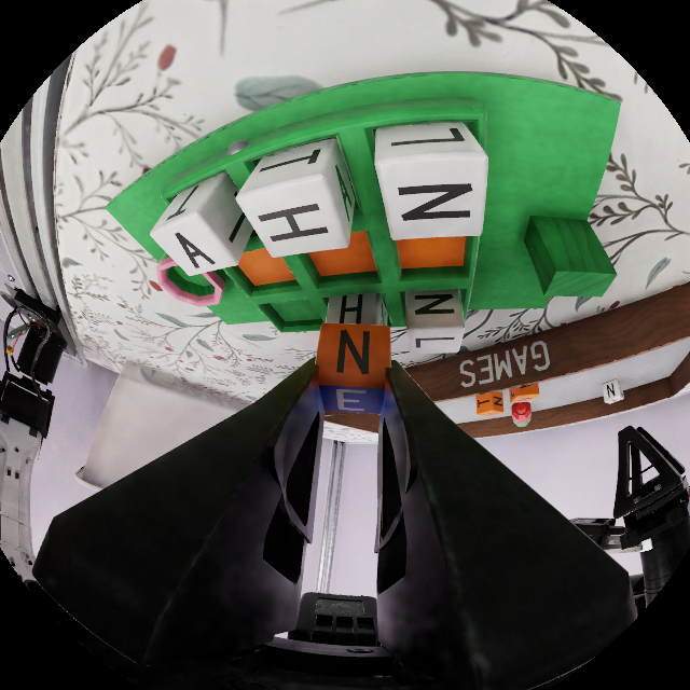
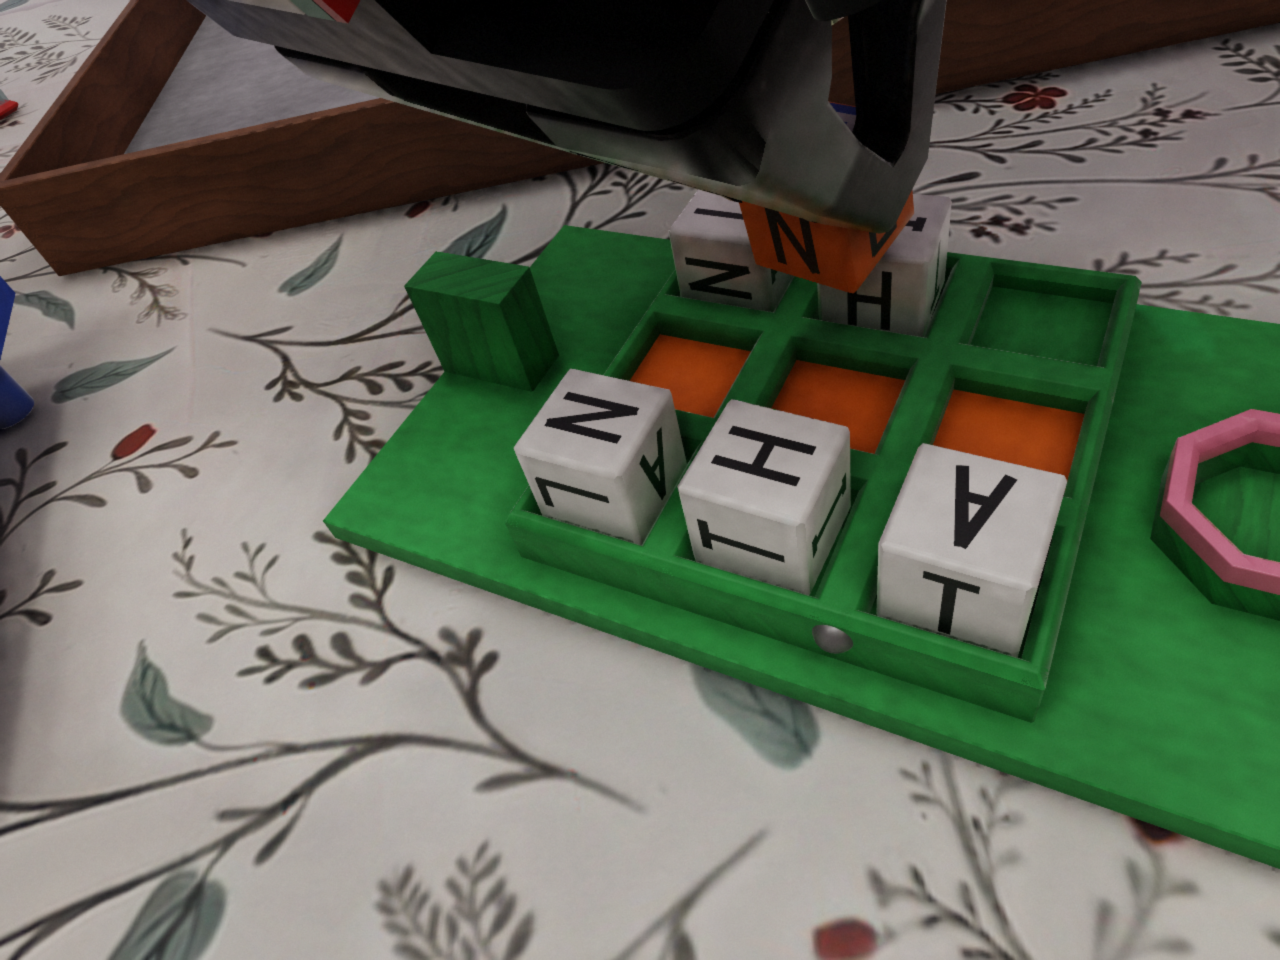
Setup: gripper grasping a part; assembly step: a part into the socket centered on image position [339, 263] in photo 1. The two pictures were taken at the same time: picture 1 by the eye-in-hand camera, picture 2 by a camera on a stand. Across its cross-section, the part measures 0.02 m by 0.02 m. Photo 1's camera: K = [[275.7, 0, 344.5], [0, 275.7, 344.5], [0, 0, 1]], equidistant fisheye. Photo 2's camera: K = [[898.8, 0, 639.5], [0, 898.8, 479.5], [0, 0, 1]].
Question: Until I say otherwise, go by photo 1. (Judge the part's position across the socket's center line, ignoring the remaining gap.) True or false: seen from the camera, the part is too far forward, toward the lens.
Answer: False
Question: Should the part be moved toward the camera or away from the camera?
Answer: toward the camera
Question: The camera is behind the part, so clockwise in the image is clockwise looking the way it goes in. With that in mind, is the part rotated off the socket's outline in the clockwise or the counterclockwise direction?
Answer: It's rotated off in the clockwise direction.
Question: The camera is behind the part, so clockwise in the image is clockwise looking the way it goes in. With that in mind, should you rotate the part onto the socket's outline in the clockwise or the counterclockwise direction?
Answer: Rotate it in the counterclockwise direction.
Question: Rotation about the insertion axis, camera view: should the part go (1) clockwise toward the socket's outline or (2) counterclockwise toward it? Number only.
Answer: 2
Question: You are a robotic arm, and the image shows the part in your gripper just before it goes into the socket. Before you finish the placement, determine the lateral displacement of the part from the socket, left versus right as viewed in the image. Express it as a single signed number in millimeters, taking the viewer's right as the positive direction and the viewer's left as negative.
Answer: +8 mm
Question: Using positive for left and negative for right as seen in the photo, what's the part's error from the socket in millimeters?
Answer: -8 mm
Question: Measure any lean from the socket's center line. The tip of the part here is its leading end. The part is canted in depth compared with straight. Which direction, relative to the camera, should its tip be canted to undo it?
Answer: Toward the camera
